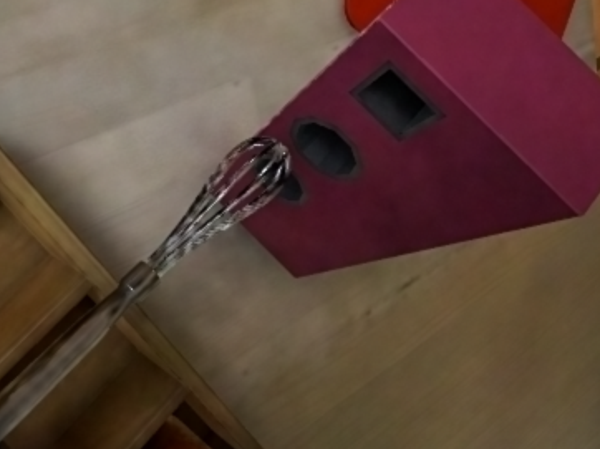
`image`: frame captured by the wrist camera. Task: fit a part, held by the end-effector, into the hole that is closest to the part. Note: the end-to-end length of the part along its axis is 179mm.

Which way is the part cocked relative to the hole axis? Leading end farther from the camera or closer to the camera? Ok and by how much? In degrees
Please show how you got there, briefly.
Leading end at (281, 146)
50 mm back along its center line: (164, 259)
If it were straight, that would be at (168, 262)
The difference has a component of 0.6 px farther from the camera
At about 0.82 px/mm, that's 0.6 / 0.82 = 0.7 mm
Its rear end leans asin(0.7 / 50) = 1° that way, so its leading end points closer to the camera
=> Closer, 1°
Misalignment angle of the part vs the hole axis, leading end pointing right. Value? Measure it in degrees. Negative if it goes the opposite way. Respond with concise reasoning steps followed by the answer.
Leading end at (281, 146)
50 mm back along its center line: (164, 259)
If it were straight, that would be at (168, 262)
The difference has a component of 5.0 px left
At about 3.58 px/mm, that's 5.0 / 3.58 = 1.4 mm
Its rear end leans asin(1.4 / 50) = 2° that way, so its leading end points right
=> 2
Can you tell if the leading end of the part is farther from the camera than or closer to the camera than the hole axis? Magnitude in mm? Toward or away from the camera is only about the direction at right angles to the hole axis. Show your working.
Leading end at (281, 146), hole at (324, 149)
Gap along the axis ≈ 11.7 mm
Pushed straight in, it lands at (304, 121)
Its miss has a component of 7.4 px closer to the camera
Scale that way ≈ 1.78 px/mm
Offset = 7.4 / 1.78 = 4.2 mm
=> Closer, 4.2 mm
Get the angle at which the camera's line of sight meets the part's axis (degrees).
62°
